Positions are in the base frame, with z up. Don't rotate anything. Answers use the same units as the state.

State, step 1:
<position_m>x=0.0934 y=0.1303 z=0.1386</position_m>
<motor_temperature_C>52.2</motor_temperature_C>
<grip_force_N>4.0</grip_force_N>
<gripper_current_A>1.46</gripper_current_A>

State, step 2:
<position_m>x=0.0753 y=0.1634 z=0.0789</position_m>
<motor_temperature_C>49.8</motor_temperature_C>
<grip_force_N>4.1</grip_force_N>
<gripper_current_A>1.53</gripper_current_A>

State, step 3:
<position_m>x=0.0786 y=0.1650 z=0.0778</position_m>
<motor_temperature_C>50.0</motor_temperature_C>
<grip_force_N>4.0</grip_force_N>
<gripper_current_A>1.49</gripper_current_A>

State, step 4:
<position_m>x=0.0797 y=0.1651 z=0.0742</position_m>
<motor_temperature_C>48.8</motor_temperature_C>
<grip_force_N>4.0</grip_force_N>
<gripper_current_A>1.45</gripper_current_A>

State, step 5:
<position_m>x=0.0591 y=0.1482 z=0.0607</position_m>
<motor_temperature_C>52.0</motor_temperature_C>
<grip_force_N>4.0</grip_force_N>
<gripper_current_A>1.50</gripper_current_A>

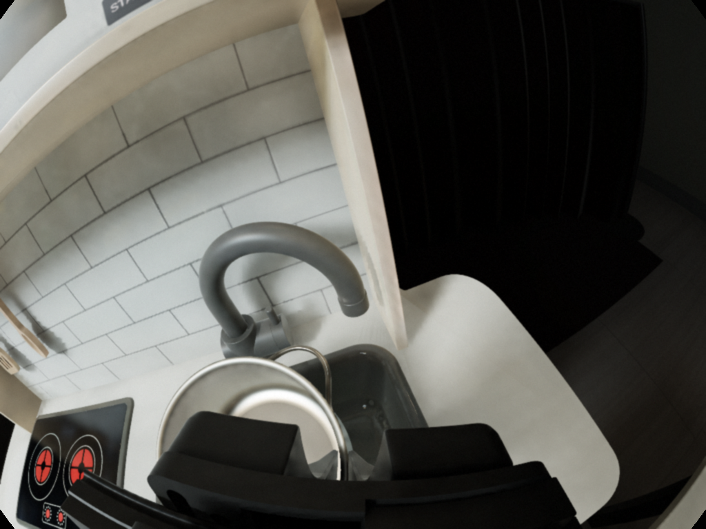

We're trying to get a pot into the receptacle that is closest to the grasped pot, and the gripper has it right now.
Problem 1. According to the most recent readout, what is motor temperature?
52.0 C
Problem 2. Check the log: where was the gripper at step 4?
x=0.0797 y=0.1651 z=0.0742
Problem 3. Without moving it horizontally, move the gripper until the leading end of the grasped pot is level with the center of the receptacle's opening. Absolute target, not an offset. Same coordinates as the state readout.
x=0.0591 y=0.1482 z=0.0396
